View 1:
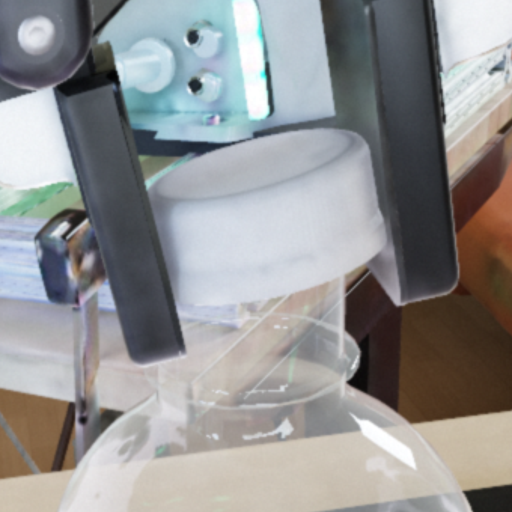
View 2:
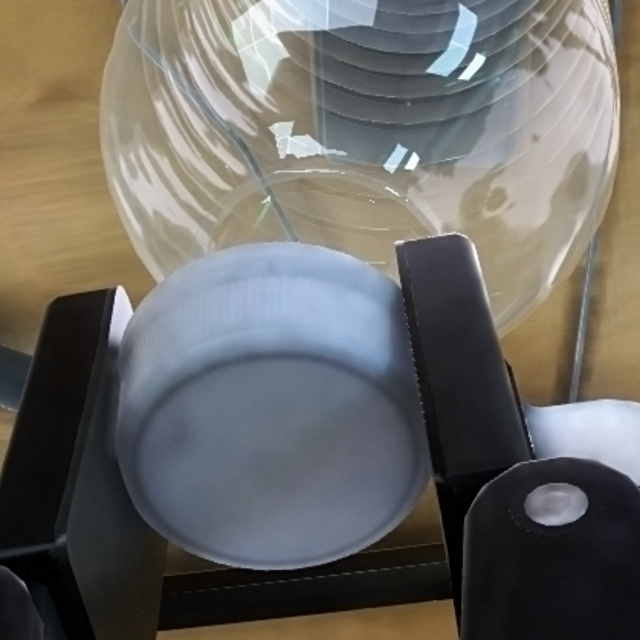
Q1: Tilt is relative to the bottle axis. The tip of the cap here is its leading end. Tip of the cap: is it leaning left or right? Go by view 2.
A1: Left.

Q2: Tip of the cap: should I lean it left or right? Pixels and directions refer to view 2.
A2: Right.

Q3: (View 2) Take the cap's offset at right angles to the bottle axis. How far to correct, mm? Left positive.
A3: -2.7 mm

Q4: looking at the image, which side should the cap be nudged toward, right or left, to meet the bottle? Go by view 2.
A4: right
